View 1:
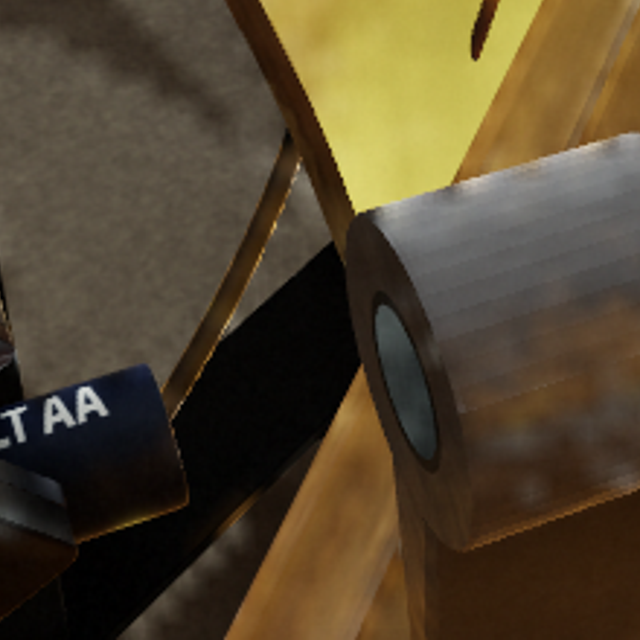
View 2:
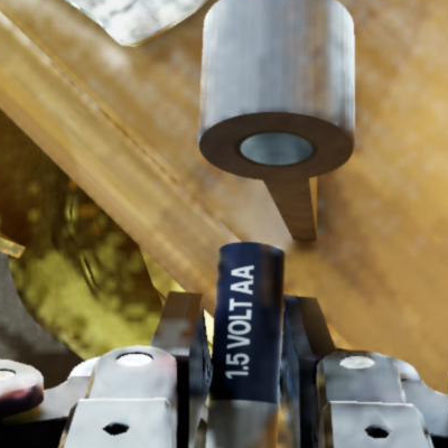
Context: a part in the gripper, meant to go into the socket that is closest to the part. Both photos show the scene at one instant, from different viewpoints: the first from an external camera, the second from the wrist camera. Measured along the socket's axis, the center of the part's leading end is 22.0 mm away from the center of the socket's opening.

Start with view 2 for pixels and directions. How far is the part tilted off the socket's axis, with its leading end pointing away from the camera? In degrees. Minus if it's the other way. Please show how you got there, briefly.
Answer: If it were straight, the part would be seen about 71° from end-on
It's seen about 74° from end-on
Its tail end leans 74 - 71 = 3° away from the camera, so its leading end points towards the camera
So: -3
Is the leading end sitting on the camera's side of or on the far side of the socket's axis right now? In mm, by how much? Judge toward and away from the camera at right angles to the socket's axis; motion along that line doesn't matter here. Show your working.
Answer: View 2: leading end at (252, 250), socket at (276, 149)
View 1: leading end at (170, 431), socket at (404, 382)
Let g be the gap along the axis, d the offset away from view 2's camera, and s the offset to the right in view 2
s ≈ -4.6 mm
In view 2 it looks 21.0 mm out along the axis: 0.9 g + 0.44 d + 0.01 s = 21.0
In view 1 it looks -2.3 mm across the axis (down is positive): 0.54 d + 0.84 s = -2.3
Solving: g = 22.0 mm, d = 2.9 mm
So: 2.9 mm to the far side
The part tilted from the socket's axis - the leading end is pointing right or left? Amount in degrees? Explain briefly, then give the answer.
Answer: Leading end at (252, 250)
30 mm back along its center line: (244, 392)
If it were straight, that would be at (247, 391)
The difference has a component of 3.6 px left
At about 4.97 px/mm, that's 3.6 / 4.97 = 0.7 mm
Its tail end leans asin(0.7 / 30) = 1° that way, so its leading end points right
So: 1° right
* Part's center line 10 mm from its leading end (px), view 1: (67, 465)
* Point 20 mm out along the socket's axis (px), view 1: (204, 446)
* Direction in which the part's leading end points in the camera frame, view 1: [0.93, -0.27, 0.26]
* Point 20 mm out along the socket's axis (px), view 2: (274, 237)
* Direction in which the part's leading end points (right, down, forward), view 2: [0.05, -0.97, 0.23]
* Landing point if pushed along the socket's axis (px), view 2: (254, 154)
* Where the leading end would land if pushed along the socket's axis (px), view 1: (387, 362)
